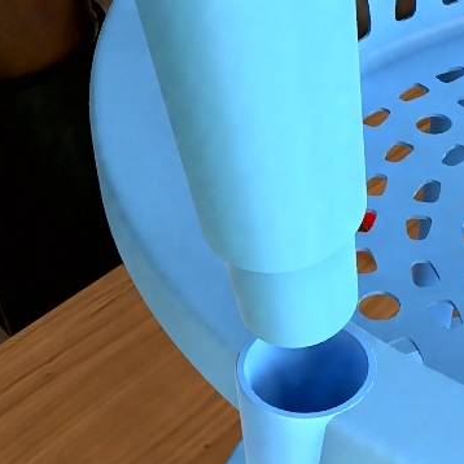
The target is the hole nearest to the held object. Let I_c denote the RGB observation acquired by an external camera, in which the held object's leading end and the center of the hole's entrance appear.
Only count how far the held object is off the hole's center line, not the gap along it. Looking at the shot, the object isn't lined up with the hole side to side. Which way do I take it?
Right
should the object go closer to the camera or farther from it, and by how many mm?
farther from the camera, 2.6 mm
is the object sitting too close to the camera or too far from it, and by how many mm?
too close to the camera, 2.6 mm
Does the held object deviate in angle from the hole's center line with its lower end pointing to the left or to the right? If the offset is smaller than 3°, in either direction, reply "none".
Right
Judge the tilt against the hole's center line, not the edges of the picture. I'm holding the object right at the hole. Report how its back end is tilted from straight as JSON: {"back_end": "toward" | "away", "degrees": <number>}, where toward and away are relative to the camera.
{"back_end": "toward", "degrees": 7}
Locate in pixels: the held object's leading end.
[298, 301]
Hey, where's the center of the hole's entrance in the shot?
[305, 365]
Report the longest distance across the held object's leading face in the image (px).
120 px
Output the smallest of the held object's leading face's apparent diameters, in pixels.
93 px
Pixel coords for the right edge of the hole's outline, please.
[367, 363]
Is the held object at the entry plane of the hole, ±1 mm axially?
No
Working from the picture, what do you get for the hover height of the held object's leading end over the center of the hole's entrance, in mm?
16.2 mm
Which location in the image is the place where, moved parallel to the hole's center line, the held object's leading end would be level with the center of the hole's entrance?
[299, 377]
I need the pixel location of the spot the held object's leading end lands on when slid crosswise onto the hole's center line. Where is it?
[305, 288]
